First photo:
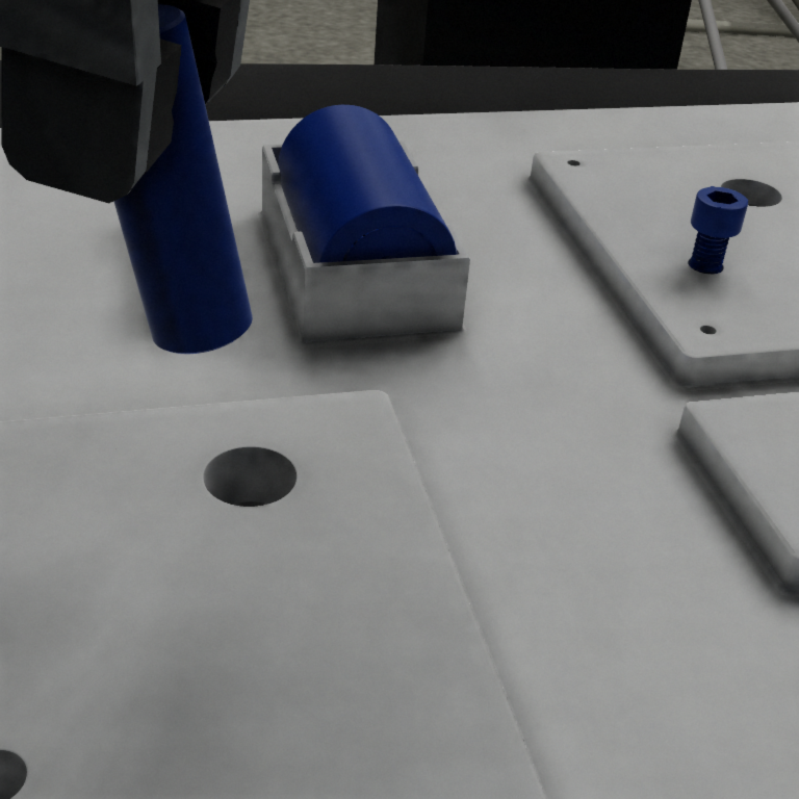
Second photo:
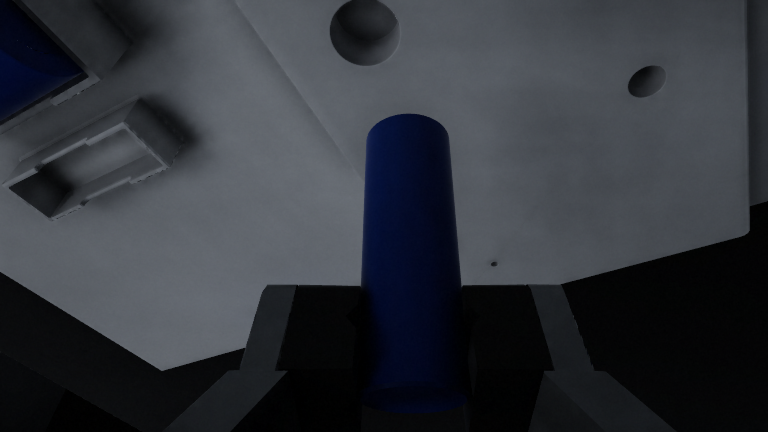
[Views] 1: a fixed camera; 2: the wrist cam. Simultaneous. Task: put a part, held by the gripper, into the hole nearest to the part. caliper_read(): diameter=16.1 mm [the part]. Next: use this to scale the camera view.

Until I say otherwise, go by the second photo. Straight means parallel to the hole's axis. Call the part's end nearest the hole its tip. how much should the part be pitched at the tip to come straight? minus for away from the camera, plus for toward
-11°

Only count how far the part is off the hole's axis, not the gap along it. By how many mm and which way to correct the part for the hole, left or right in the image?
10.0 mm left

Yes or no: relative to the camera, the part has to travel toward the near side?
Yes

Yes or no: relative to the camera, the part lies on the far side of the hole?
Yes

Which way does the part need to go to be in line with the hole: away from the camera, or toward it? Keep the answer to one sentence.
It needs to go toward the camera.
